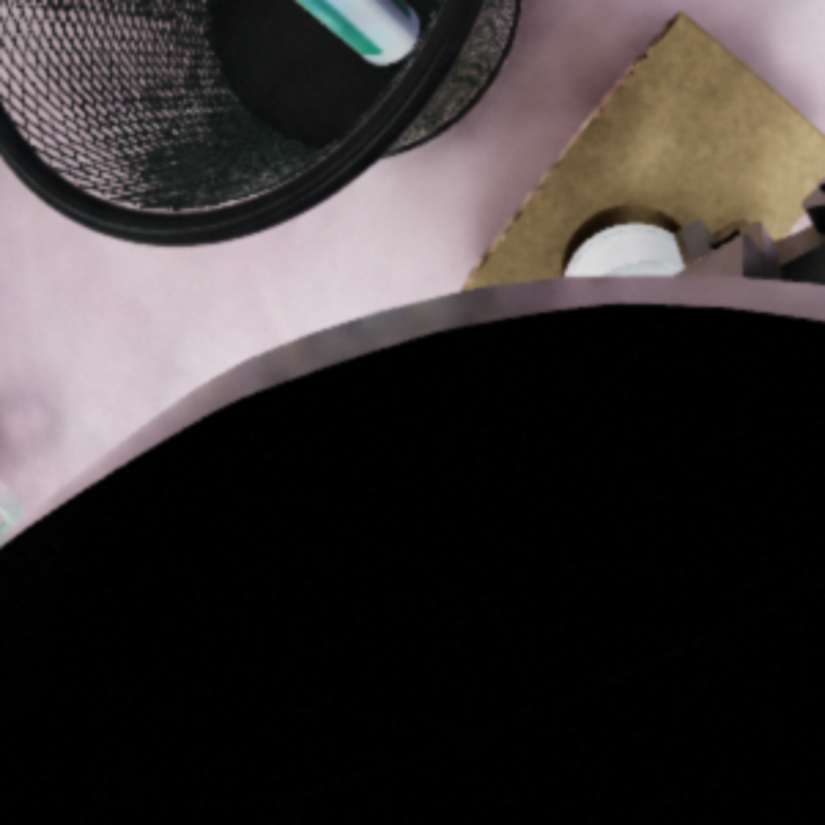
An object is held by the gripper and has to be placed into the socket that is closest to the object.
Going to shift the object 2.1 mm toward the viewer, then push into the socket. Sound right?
Not yet. Swing the object's rear end 10 deg toward the viewer, pivoting on its leading end. Then make that move, and slide it straight in.
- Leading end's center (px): [632, 287]
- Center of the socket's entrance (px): [630, 272]
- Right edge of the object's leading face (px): [698, 269]
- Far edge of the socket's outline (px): [647, 334]
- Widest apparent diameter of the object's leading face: 137 px
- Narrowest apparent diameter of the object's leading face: 123 px
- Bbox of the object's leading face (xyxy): [563, 223, 699, 347]
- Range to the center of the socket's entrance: 16.1 cm
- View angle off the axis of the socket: 15 deg
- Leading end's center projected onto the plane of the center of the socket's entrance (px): [630, 282]
